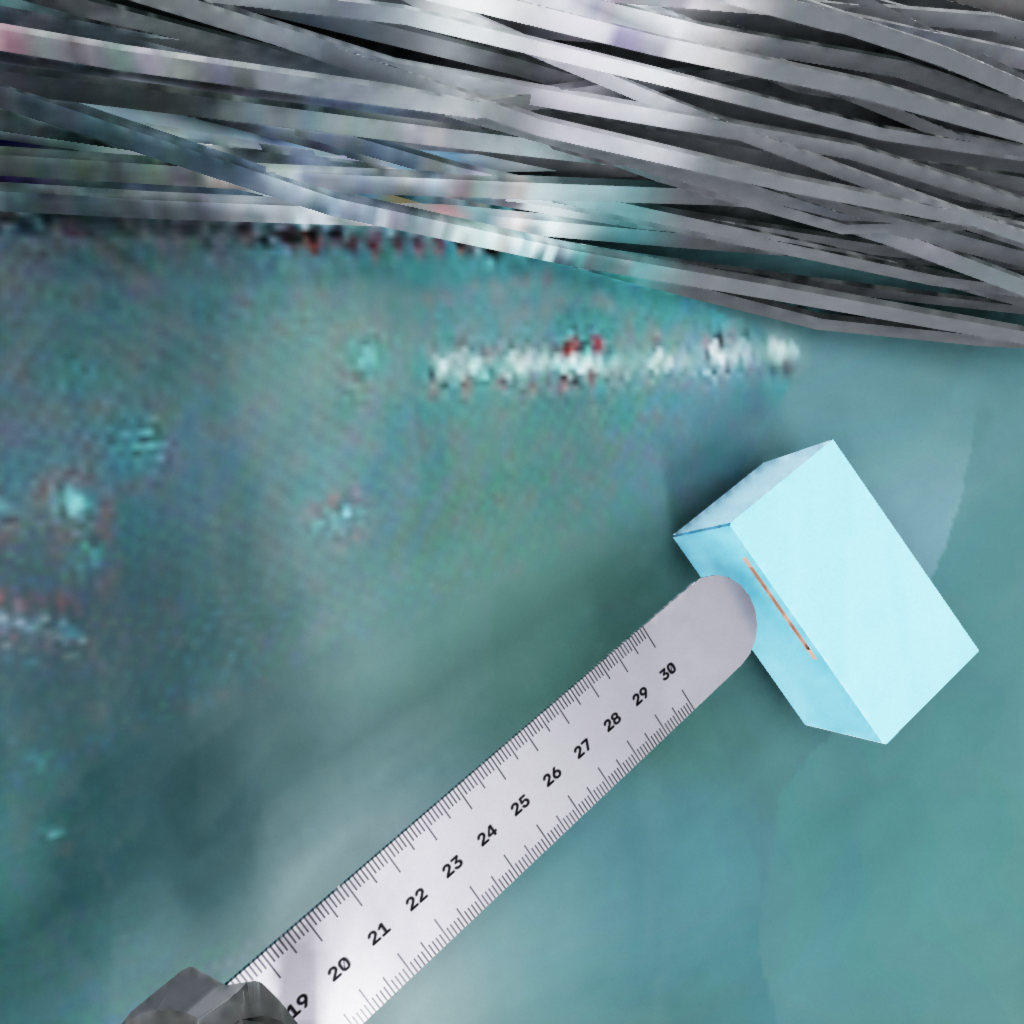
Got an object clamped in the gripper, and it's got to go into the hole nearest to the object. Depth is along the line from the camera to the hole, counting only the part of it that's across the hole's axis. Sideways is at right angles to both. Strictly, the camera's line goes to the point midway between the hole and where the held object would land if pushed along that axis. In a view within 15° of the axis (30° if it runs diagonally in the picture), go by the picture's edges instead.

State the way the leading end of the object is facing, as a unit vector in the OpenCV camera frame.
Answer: [0.76, -0.55, 0.35]

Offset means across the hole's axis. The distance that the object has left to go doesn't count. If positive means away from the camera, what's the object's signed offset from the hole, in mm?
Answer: +2.0 mm

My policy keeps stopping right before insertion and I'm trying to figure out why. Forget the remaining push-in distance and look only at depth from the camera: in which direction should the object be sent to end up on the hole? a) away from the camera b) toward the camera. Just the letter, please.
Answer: b

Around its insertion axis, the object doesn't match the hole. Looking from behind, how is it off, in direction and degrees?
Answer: Clockwise by 7°

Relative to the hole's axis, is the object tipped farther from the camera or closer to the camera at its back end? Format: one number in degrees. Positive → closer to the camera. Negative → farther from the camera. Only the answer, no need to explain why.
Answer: 5

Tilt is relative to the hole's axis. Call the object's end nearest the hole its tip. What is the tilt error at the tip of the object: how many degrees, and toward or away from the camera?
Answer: 5° away from the camera

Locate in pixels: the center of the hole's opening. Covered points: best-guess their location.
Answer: (779, 608)

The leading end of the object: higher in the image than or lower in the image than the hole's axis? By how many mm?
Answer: 7.8 mm higher

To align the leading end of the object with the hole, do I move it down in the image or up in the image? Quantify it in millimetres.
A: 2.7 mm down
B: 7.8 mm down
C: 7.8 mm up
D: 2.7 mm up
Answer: B

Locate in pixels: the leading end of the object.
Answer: (748, 595)

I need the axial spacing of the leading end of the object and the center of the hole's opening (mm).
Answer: 3.1

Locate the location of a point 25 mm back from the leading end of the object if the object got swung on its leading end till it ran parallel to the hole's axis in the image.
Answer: (682, 652)

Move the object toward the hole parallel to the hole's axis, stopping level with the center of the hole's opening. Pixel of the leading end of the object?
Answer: (756, 588)
